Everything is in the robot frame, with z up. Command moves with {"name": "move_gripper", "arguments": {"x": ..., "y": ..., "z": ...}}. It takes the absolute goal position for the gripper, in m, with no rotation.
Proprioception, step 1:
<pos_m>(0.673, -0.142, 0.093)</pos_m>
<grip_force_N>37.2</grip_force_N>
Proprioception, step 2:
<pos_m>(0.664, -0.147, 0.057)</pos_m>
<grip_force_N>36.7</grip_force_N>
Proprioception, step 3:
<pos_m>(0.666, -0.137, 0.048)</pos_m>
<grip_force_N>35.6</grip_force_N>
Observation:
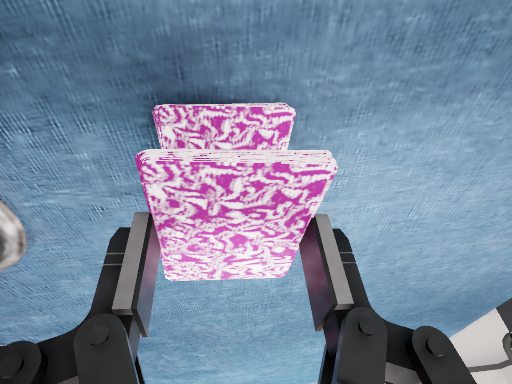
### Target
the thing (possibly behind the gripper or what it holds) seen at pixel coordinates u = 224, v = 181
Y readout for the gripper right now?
-0.137

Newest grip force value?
35.6 N

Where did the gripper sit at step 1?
(0.673, -0.142, 0.093)

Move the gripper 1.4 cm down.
{"name": "move_gripper", "arguments": {"x": 0.666, "y": -0.137, "z": 0.034}}
